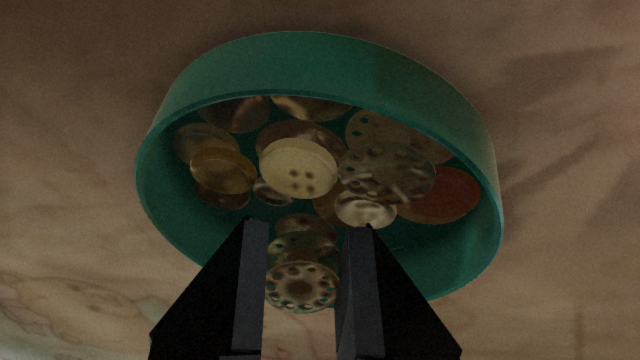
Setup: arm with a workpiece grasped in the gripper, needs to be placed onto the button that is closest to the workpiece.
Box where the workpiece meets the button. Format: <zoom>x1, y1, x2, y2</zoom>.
<zoom>260, 200, 390, 330</zoom>
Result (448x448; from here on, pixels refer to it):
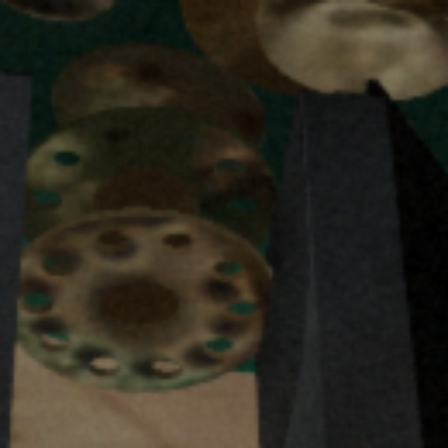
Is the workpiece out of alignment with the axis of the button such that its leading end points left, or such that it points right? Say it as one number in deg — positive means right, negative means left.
-8
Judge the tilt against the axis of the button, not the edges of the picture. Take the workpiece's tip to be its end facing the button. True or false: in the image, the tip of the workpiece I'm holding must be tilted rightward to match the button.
True
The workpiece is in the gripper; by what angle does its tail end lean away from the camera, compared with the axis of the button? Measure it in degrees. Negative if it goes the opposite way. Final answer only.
-13
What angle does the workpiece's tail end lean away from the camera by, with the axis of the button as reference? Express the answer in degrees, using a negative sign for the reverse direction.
-13
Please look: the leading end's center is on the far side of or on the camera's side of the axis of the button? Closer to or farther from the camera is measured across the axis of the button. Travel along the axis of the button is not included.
Camera's side
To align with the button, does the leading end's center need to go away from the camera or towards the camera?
Away
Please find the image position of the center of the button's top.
[156, 126]
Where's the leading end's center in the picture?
[145, 196]
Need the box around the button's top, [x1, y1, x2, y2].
[49, 61, 262, 186]
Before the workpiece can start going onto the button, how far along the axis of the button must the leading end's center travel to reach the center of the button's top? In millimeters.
8 mm
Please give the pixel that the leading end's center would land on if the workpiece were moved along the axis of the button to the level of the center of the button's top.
[162, 114]
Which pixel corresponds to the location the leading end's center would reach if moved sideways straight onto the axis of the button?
[139, 208]
